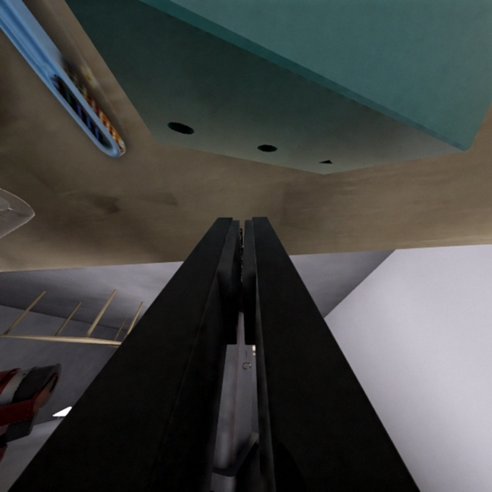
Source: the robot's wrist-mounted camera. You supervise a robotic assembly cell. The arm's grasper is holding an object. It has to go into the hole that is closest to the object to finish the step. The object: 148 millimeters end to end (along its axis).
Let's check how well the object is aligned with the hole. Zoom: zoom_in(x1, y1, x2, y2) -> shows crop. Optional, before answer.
zoom_in(130, 90, 320, 280)
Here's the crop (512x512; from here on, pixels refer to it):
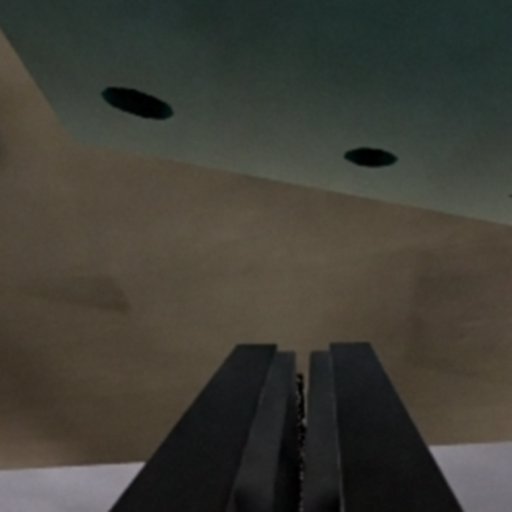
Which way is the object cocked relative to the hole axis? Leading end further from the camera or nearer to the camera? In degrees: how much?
Nearer, 15°
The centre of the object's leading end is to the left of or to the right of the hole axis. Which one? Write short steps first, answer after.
Leading end at [300, 373], hole at [370, 158]
Gap along the axis ≈ 30.3 mm
Pushed straight in, it lands at [317, 151]
Its miss has a component of 53.6 px to the left
Scale that way ≈ 7.36 px/mm
Offset = 53.6 / 7.36 = 7.3 mm
So: Left
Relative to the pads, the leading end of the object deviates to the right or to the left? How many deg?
0°
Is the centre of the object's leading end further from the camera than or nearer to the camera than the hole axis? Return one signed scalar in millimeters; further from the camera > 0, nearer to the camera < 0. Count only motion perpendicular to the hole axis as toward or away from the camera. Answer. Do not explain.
-0.8
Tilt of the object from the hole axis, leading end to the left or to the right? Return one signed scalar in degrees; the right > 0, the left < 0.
-5
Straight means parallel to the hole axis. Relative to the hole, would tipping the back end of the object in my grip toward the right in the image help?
No
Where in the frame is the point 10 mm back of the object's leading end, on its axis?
[302, 426]
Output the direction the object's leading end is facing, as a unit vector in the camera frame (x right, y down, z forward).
[-0.02, -0.85, -0.53]
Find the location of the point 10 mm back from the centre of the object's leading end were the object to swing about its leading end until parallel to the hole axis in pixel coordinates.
[295, 433]
